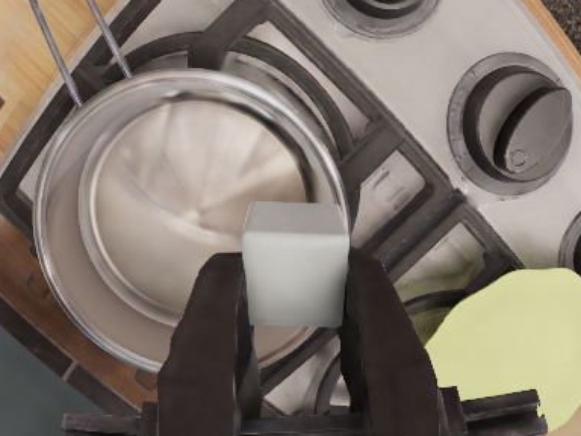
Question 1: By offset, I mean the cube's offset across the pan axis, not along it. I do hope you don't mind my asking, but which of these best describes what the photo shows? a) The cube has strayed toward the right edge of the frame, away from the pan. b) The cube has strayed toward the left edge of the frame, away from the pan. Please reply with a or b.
a
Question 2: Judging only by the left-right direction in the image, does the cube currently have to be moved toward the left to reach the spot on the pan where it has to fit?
Yes
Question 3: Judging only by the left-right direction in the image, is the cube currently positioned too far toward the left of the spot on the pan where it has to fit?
No
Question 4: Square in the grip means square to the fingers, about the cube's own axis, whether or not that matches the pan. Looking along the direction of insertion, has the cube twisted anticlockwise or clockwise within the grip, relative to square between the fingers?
clockwise
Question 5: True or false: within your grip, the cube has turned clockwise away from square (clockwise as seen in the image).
True
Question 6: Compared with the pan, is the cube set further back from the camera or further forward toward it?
Further forward
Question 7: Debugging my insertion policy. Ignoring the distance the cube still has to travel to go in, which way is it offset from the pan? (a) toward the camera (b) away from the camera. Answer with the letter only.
a
